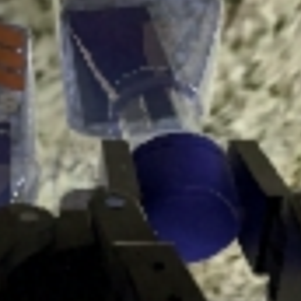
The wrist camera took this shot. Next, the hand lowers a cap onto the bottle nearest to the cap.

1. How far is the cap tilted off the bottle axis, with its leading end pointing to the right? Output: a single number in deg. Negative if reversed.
5.0

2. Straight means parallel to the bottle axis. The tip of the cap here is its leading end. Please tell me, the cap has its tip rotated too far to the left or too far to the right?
Too far to the right.

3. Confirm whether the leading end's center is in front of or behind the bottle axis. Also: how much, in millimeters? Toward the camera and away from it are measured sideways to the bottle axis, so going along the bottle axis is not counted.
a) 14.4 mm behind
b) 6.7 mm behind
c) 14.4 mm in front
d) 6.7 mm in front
d

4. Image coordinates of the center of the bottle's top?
(167,157)

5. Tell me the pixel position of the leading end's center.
(174,174)

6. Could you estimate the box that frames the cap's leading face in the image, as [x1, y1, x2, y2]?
[120, 132, 229, 211]

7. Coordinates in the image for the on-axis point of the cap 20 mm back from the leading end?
(183,225)

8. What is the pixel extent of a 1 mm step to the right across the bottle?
3.2

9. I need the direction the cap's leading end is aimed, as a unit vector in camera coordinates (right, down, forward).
[0.00, -0.69, 0.72]

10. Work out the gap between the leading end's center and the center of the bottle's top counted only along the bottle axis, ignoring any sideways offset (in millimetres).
15.6 mm

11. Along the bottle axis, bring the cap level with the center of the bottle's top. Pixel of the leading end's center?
(164,141)
